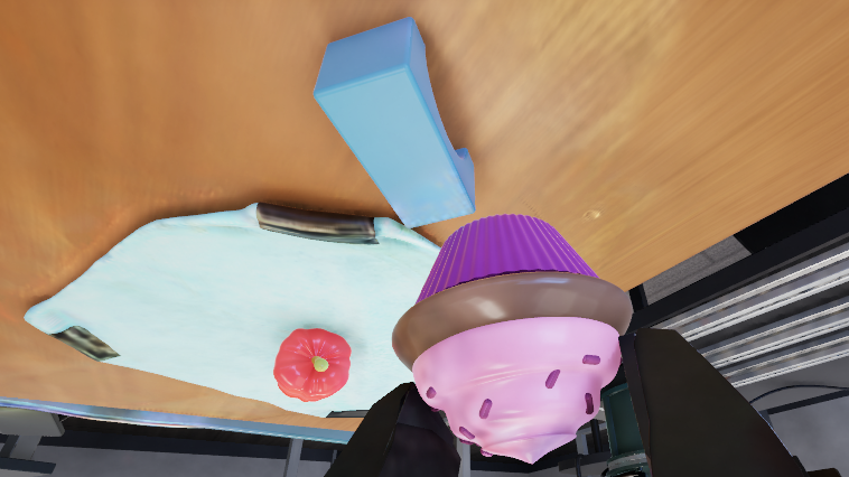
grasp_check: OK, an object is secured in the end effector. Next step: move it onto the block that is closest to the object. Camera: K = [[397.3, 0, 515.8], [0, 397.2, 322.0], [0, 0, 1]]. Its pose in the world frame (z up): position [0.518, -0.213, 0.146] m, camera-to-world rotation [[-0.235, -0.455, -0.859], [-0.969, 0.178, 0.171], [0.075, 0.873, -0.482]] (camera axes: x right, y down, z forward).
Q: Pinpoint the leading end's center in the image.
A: [501, 248]

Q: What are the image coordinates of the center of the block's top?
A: [407, 164]

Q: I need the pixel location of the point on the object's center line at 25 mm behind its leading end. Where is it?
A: [514, 340]

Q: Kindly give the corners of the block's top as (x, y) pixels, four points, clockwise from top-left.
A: [309, 95], [407, 65], [476, 214], [407, 230]

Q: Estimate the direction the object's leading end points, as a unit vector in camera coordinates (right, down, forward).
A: [-0.14, -0.91, 0.38]

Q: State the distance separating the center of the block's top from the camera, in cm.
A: 15.3 cm

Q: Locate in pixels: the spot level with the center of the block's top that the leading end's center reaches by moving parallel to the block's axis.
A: [491, 120]

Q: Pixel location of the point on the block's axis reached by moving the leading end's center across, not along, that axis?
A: [396, 288]

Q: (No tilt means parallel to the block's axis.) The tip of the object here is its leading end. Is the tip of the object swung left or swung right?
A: It's swung left.

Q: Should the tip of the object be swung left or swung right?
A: It should be swung right.

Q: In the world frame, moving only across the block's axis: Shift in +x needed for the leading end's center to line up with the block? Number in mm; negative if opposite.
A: -7.4

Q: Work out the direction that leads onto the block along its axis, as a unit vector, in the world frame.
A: [0.00, 0.00, -1.00]

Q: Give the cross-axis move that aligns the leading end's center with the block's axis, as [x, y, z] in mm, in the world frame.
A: [-7.4, 32.8, 0.0]

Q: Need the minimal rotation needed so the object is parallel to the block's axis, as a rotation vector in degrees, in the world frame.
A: [-2, 7, 0]

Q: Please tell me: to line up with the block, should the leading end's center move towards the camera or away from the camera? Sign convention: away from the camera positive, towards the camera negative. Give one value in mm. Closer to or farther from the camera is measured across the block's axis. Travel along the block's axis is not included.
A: +19.6

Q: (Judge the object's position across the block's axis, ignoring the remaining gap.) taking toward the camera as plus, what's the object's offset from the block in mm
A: +19.6 mm

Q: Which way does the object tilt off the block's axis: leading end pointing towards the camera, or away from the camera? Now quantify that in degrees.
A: 5° towards
